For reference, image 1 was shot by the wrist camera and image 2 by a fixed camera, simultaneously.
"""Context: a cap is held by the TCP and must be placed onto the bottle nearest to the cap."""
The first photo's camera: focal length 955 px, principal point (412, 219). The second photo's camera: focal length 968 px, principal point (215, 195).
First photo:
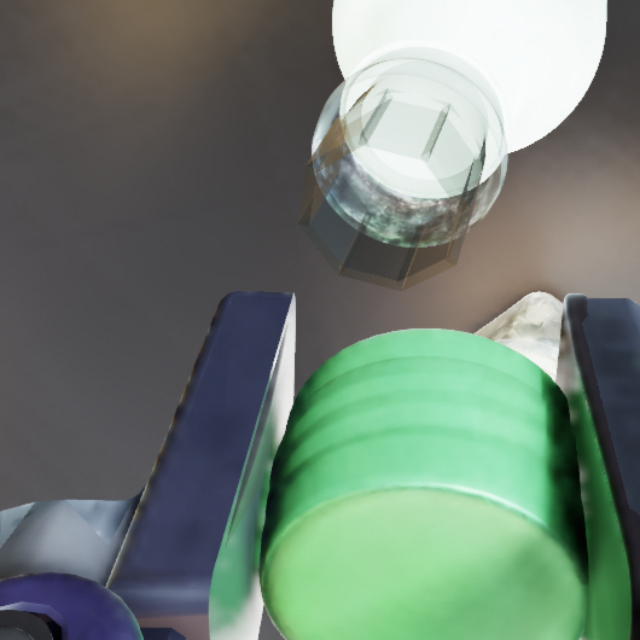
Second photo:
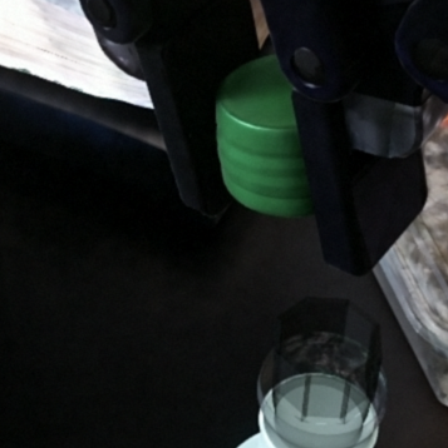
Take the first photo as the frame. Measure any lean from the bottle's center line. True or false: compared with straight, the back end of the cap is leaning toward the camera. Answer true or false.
true
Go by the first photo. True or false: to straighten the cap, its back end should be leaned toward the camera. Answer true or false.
false
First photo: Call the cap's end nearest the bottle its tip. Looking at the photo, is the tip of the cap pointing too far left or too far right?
It's pointing too far left.
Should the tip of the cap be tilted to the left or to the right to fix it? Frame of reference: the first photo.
The tip should be tilted to the right.
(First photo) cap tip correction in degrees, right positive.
7
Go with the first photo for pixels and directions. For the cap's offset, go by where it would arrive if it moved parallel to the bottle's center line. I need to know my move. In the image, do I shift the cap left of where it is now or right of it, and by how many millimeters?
Left of it, 12.3 mm
